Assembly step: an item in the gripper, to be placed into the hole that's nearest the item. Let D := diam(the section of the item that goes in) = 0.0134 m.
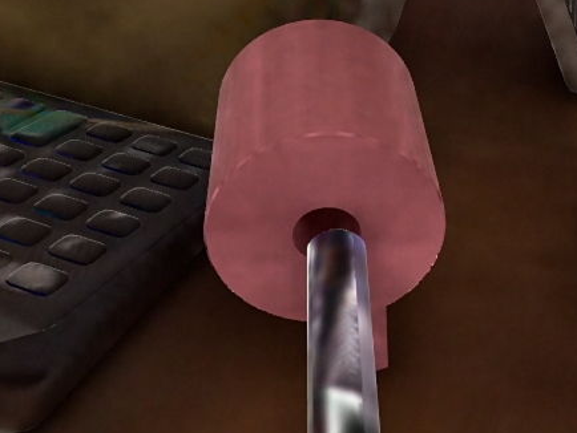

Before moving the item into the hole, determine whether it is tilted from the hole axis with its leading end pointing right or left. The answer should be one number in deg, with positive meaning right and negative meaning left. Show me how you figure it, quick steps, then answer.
Leading end at [336, 239]
30 mm back along its center line: [340, 356]
If it were straight, that would be at [343, 336]
The difference has a component of 4.3 px left
At about 5.03 px/mm, that's 4.3 / 5.03 = 0.9 mm
Its rear end leans asin(0.9 / 30) = 2° that way, so its leading end points right
Answer: 2

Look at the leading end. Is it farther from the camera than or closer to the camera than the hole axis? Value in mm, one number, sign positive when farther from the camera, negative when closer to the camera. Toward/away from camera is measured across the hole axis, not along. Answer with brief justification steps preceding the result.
Leading end at [336, 239], hole at [326, 234]
Gap along the axis ≈ 4.4 mm
Pushed straight in, it lands at [335, 227]
Its miss has a component of 6.2 px closer to the camera
Scale that way ≈ 3.42 px/mm
Offset = 6.2 / 3.42 = 1.8 mm
Answer: -1.8

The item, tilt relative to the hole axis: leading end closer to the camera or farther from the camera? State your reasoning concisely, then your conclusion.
If it were straight, the item would be seen about 39° from end-on
It's seen about 51° from end-on
Its rear end leans 51 - 39 = 12° farther from the camera, so its leading end points closer to the camera
Answer: Closer

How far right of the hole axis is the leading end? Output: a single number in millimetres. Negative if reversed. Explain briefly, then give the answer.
Leading end at [336, 239], hole at [326, 234]
Gap along the axis ≈ 4.4 mm
Pushed straight in, it lands at [335, 227]
Its miss has a component of 8.8 px right
Scale that way ≈ 4.37 px/mm
Offset = 8.8 / 4.37 = 2.0 mm
Answer: 2.0
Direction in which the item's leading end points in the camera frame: [-0.09, -0.69, 0.71]
